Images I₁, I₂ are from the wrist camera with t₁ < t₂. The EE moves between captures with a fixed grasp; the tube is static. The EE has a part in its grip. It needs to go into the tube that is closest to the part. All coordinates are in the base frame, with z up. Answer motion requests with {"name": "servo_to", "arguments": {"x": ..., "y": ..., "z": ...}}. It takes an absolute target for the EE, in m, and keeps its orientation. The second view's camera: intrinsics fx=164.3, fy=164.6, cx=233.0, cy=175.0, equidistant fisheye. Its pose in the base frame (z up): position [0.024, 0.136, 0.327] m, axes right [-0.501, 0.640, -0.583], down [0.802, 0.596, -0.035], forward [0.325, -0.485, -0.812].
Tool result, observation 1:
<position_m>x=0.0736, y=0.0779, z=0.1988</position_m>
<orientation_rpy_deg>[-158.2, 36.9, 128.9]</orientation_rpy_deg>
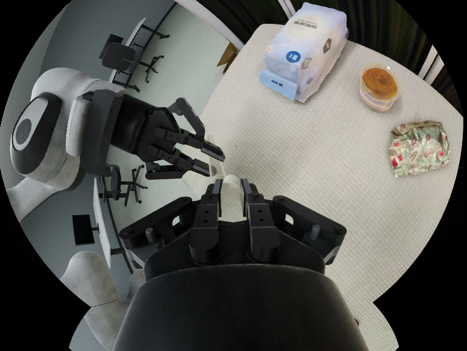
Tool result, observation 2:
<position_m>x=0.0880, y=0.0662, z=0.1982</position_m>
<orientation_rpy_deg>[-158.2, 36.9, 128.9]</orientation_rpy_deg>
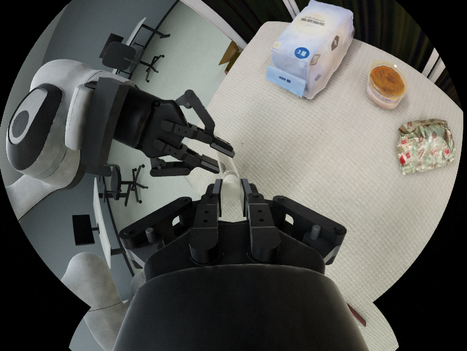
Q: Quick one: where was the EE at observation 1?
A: x=0.0736, y=0.0779, z=0.1988
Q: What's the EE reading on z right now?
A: 0.1982
